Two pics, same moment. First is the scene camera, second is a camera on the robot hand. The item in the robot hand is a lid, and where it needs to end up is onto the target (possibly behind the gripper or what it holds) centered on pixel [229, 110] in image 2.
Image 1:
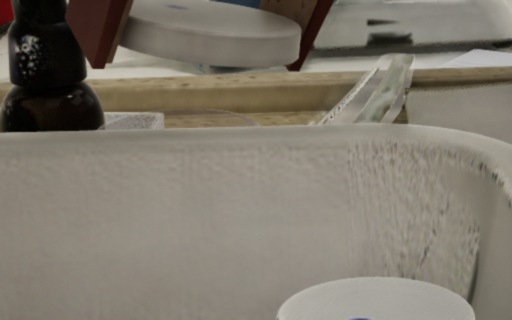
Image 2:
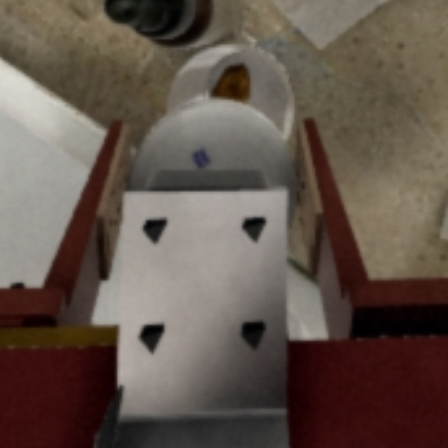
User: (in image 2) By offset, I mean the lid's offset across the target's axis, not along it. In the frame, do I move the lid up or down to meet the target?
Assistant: up

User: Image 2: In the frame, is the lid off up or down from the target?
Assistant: down

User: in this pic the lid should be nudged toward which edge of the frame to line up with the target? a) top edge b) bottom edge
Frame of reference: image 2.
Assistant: a

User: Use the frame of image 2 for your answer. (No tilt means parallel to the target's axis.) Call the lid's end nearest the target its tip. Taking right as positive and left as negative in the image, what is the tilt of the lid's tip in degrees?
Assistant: -10°
